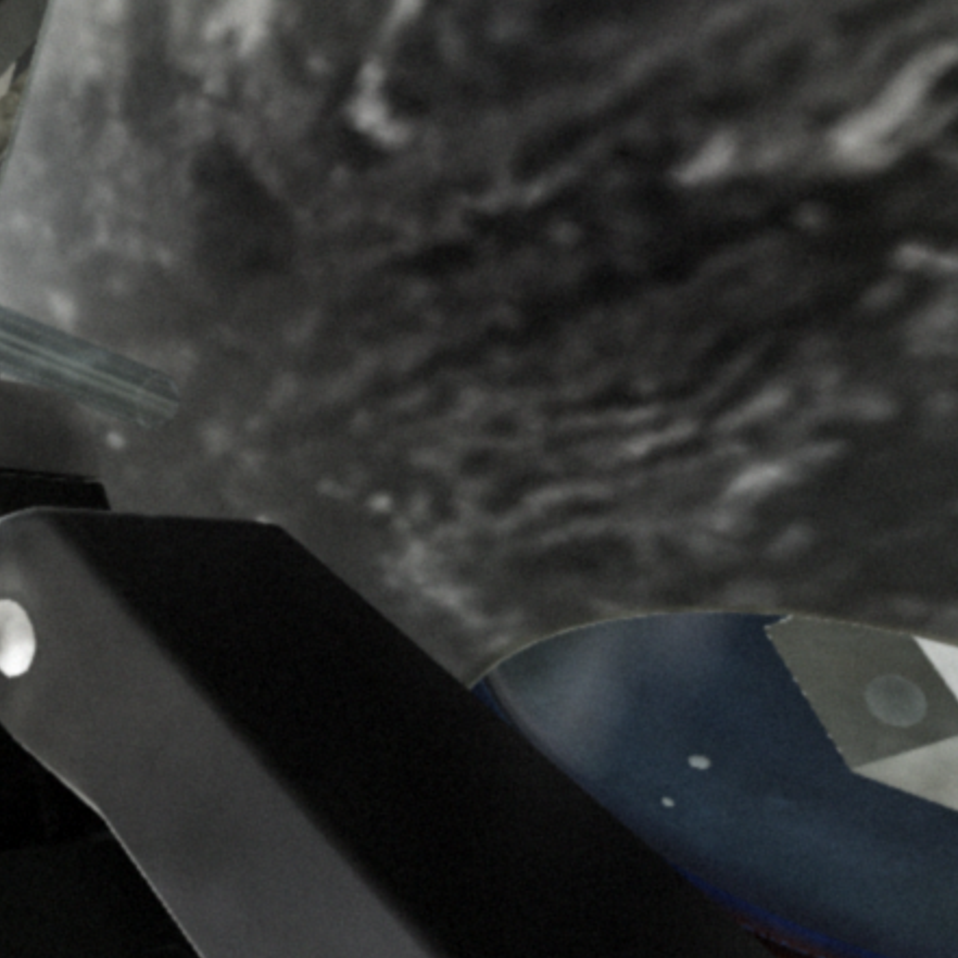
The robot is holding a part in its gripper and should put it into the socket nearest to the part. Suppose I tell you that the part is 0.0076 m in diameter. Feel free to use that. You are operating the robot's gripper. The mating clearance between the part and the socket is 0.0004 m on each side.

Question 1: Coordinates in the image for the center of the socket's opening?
[895, 700]

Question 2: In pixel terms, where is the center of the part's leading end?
[157, 402]

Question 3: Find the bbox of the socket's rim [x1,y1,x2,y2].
[865, 675, 926, 726]

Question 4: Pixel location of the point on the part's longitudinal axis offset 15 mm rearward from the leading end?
[71, 368]

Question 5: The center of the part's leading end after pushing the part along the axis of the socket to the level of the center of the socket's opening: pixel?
[892, 704]

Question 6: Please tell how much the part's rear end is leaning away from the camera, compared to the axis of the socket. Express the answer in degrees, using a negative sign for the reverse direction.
-7

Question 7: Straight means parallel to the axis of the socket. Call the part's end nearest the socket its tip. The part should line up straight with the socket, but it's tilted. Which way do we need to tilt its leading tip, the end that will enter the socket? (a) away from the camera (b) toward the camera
b
